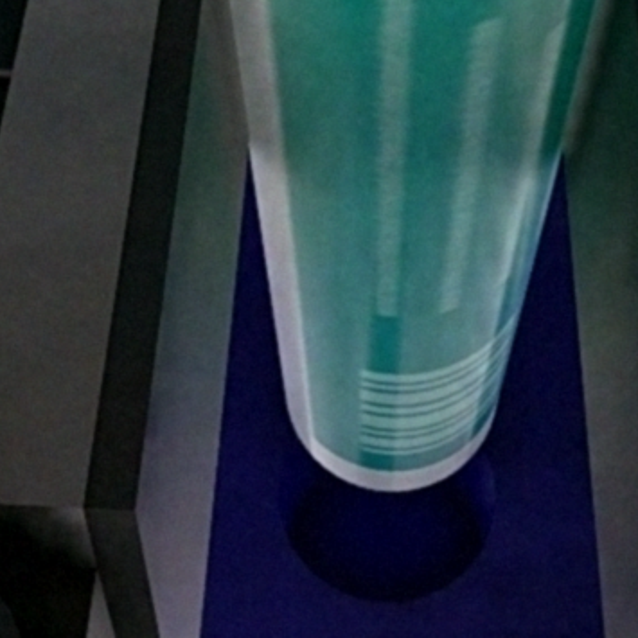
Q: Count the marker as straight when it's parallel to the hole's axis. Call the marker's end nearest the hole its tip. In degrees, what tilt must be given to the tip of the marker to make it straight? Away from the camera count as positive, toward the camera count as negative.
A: -5°
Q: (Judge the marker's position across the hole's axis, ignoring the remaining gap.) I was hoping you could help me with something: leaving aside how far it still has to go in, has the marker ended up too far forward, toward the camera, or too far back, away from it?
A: back
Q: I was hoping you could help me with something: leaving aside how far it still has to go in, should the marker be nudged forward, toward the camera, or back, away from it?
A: forward
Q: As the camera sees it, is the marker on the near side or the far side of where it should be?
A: the far side
